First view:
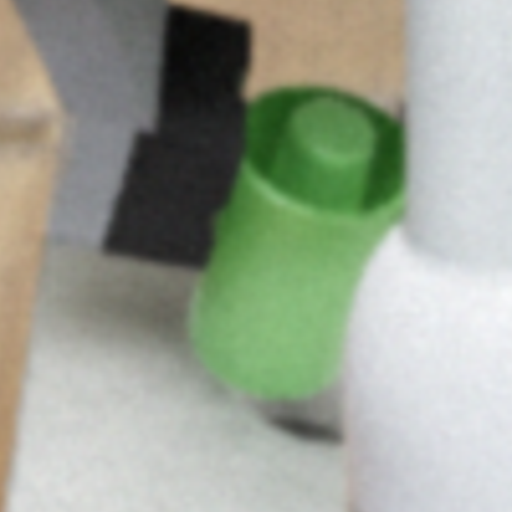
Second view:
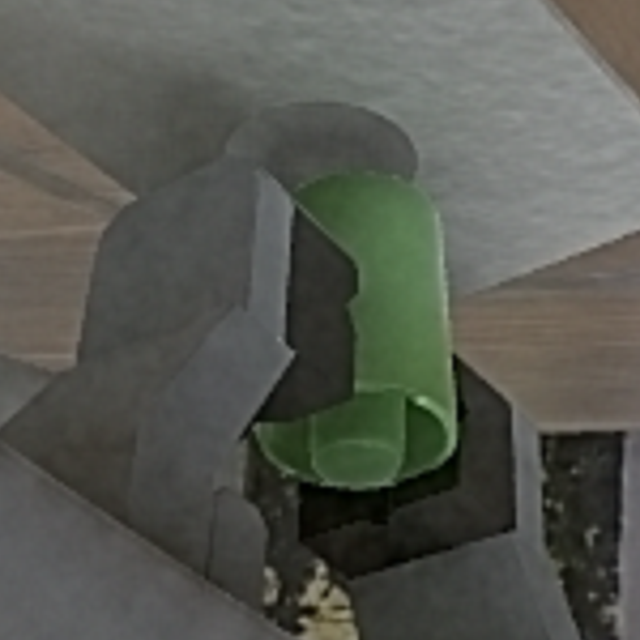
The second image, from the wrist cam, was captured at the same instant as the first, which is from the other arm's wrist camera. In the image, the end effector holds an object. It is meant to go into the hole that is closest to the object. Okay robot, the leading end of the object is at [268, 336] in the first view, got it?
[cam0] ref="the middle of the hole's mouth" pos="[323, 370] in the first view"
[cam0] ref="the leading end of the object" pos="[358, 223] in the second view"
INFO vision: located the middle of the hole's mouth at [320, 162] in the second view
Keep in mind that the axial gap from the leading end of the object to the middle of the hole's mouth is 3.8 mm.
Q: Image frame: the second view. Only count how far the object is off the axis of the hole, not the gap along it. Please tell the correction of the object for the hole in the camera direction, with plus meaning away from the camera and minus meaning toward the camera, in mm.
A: -4.5 mm
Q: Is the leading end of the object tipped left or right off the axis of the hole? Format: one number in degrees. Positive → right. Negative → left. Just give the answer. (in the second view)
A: 0
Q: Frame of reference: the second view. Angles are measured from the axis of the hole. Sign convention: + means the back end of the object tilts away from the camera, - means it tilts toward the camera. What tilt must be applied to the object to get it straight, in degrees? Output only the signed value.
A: +4
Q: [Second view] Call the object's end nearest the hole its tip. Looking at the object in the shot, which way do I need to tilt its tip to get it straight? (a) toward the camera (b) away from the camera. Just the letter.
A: a
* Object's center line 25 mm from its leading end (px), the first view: [329, 143]
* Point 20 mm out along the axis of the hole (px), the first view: [360, 213]
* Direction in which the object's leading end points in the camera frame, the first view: [-0.24, 0.80, 0.56]
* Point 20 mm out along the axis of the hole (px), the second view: [315, 343]
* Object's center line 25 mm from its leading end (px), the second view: [357, 447]
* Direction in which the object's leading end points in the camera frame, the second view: [0.01, -0.67, 0.74]
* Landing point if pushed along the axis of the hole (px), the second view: [358, 191]
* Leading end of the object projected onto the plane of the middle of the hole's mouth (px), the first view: [262, 365]
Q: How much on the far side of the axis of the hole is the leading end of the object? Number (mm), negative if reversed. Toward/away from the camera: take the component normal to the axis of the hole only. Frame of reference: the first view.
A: -1.2
